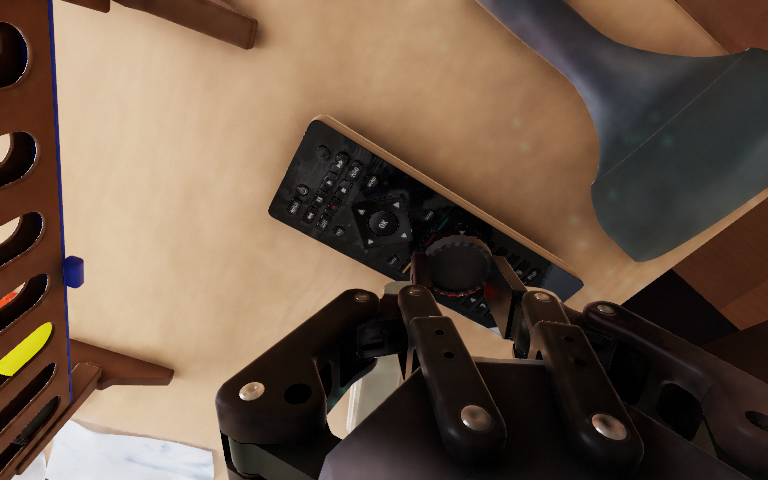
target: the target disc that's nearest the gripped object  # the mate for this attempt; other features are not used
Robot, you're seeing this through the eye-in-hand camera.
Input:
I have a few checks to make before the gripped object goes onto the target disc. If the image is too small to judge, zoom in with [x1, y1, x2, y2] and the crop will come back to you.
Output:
[350, 140, 530, 320]
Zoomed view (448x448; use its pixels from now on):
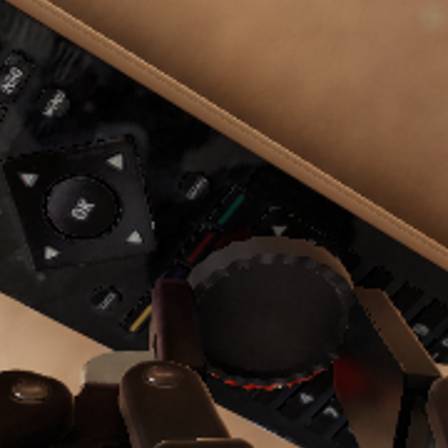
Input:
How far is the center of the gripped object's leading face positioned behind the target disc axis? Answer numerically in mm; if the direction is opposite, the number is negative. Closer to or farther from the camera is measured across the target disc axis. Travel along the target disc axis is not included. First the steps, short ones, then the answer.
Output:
Leading end at (264, 303), target disc at (269, 328)
Gap along the axis ≈ 3.9 mm
Pushed straight on, it lands at (261, 291)
Its miss has a component of 37.4 px toward the viewer
Scale that way ≈ 4.08 px/mm
Offset = 37.4 / 4.08 = 9.2 mm
=> -9.2
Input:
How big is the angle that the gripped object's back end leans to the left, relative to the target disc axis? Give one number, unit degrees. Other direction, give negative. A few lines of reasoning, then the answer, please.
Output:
Leading end at (264, 303)
10 mm back along its center line: (270, 339)
If it were straight, that would be at (271, 335)
The difference has a component of 1.7 px to the left
At about 5.6 px/mm, that's 1.7 / 5.6 = 0.3 mm
Its back end leans asin(0.3 / 10) = 2° that way, so its leading end points to the right
=> +2
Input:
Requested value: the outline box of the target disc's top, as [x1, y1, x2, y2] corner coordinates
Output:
[186, 259, 353, 390]
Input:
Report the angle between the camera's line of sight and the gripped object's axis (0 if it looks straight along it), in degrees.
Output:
41 degrees
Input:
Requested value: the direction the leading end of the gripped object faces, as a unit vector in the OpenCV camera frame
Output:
[0.05, -0.60, 0.80]
